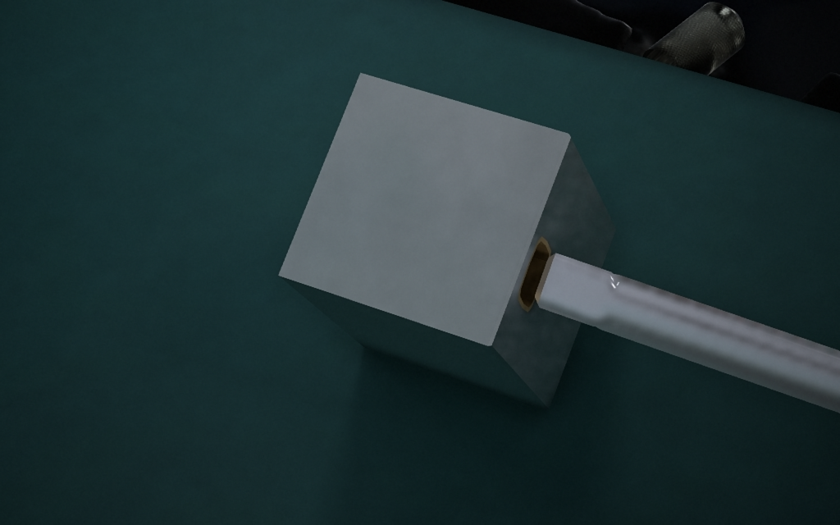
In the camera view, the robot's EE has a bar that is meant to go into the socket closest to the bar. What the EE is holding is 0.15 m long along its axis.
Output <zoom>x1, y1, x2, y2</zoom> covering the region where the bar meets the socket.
<zoom>410, 100, 700, 390</zoom>
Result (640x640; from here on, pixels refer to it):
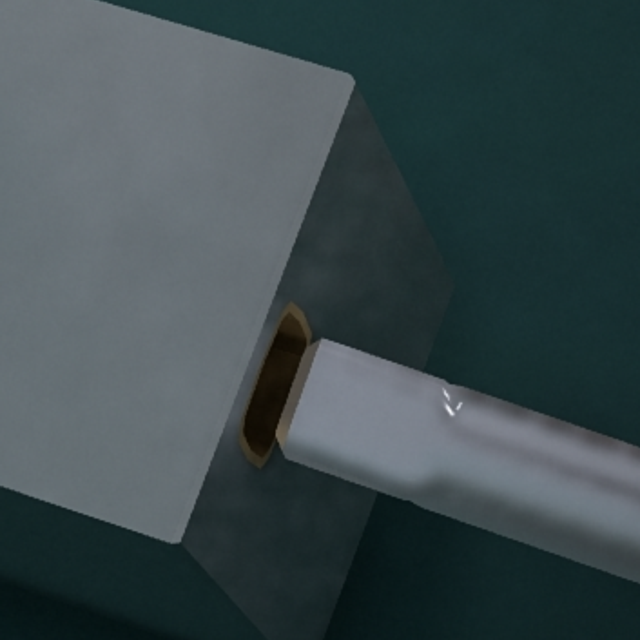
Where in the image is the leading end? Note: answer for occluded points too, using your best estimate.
x=292, y=394
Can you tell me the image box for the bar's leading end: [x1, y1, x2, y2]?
[269, 331, 313, 456]
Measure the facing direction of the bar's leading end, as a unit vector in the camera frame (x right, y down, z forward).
[-0.94, -0.33, 0.13]
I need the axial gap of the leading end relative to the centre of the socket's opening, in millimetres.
1.4 mm
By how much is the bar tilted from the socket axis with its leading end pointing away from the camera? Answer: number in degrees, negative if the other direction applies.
-11
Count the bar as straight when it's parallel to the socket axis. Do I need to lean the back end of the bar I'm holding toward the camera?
Yes.
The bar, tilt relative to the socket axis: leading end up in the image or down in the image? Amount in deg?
up, 1 degree
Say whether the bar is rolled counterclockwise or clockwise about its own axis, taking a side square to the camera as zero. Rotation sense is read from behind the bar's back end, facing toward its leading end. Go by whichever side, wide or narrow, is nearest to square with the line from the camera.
clockwise
